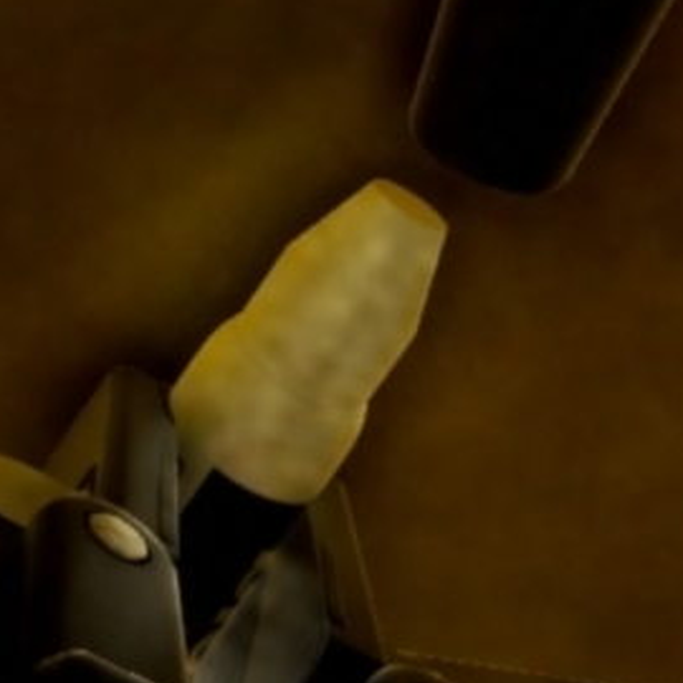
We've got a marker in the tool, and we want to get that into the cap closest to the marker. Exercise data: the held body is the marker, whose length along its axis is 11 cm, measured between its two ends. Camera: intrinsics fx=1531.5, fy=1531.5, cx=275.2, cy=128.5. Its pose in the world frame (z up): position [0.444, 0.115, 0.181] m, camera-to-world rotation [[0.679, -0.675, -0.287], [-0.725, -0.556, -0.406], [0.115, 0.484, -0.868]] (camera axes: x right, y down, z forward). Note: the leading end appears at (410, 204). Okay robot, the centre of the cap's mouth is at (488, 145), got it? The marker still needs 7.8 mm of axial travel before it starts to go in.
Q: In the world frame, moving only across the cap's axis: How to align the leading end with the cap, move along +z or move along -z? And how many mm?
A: 0 mm
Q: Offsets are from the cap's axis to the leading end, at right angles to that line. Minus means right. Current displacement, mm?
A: 4 mm
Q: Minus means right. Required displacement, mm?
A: -4 mm
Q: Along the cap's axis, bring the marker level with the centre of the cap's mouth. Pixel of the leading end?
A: (440, 133)
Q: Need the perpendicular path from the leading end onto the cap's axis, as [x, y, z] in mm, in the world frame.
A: [2.0, -4.2, 0.2]
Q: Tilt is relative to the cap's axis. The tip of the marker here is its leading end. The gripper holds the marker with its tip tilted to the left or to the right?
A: The tip is tilted to the right.
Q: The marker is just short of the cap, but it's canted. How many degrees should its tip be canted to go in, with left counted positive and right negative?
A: +12°
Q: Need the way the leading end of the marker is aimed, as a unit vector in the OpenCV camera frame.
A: [0.53, -0.81, -0.25]
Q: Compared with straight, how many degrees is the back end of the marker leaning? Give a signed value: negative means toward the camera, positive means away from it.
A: -13°
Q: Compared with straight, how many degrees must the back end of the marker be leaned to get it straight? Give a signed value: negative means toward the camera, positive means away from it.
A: +13°
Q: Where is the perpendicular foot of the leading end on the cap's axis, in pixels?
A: (458, 215)
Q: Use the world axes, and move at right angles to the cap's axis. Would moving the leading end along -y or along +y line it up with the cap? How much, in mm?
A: 4 mm -y
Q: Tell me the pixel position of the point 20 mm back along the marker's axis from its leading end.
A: (293, 372)
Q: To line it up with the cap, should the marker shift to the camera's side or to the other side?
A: the other side
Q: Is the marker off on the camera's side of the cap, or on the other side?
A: the camera's side
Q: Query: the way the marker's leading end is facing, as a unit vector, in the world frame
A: [0.98, 0.16, -0.11]
